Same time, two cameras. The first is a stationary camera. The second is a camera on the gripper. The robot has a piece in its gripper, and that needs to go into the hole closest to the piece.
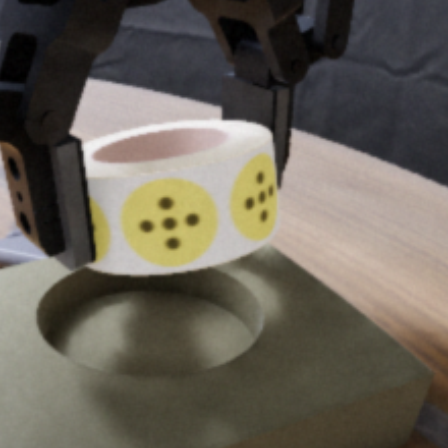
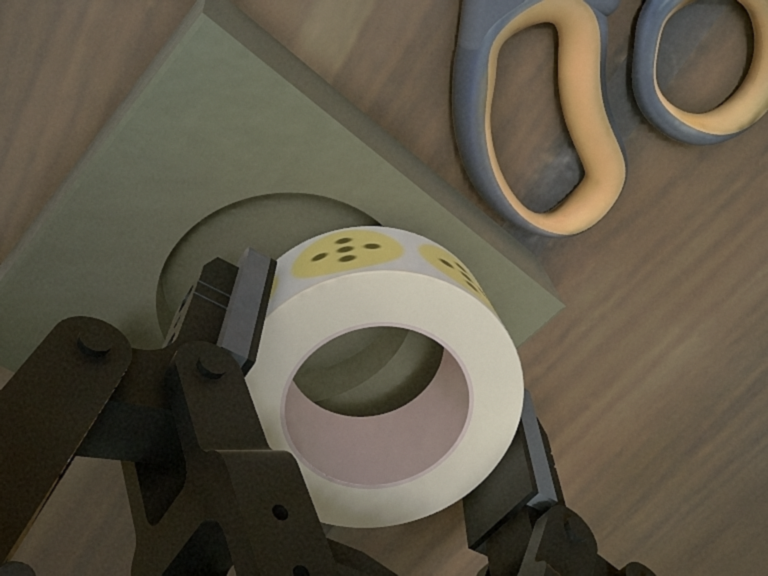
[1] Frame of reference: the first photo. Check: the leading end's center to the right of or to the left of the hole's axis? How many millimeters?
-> Right, 7.1 mm
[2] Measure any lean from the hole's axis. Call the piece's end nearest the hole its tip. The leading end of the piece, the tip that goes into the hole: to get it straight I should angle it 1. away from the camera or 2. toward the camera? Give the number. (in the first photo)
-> 1
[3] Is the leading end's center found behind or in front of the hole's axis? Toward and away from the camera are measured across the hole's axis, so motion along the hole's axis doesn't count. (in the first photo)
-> Behind
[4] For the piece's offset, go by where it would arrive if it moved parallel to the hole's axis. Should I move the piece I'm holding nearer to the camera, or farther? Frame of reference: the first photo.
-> I should move it nearer.
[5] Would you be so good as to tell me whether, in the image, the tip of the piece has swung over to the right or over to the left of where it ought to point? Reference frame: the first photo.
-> It has swung 10° over to the right.
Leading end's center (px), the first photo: (175, 229)
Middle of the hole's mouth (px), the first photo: (149, 306)
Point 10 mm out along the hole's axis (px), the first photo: (150, 277)
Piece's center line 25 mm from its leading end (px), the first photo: (161, 151)
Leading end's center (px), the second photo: (365, 348)
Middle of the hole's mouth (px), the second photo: (289, 308)
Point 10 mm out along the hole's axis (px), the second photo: (290, 331)
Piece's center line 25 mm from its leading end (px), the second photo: (377, 403)
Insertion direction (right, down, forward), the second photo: [-0.14, -0.55, 0.82]
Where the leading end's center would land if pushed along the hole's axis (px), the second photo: (357, 306)
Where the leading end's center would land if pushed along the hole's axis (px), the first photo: (173, 281)
